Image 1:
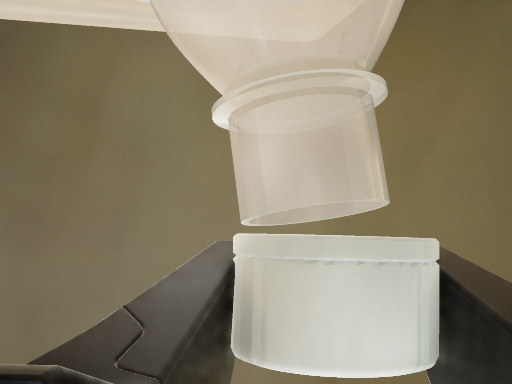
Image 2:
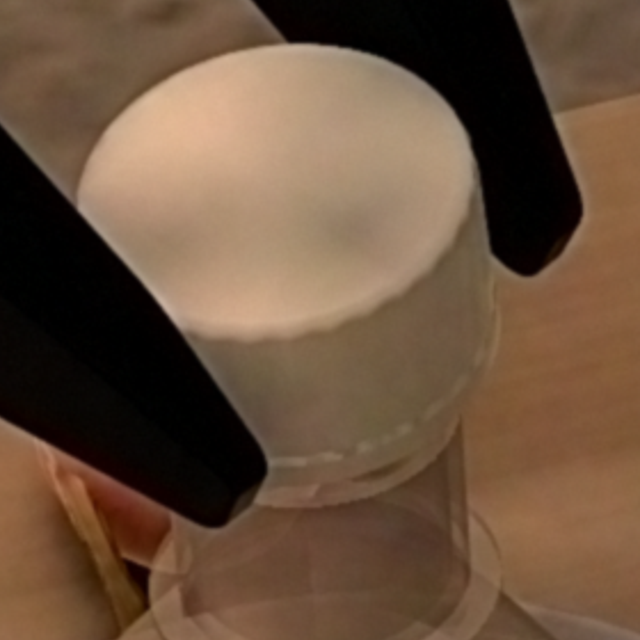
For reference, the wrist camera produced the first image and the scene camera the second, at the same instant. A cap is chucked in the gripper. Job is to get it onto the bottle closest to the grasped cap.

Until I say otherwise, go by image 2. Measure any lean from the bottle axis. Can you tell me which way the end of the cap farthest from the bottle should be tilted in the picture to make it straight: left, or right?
Right

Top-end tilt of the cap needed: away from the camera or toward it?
The top end needs tilting 9° away from the camera.

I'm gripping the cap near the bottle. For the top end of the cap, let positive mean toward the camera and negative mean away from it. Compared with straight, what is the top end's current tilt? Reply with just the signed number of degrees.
9

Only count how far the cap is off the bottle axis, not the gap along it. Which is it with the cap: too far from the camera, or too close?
Too far from the camera, 3.7 mm.

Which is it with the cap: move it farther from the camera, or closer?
Move it closer to the camera, 3.7 mm.

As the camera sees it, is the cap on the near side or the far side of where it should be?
the far side
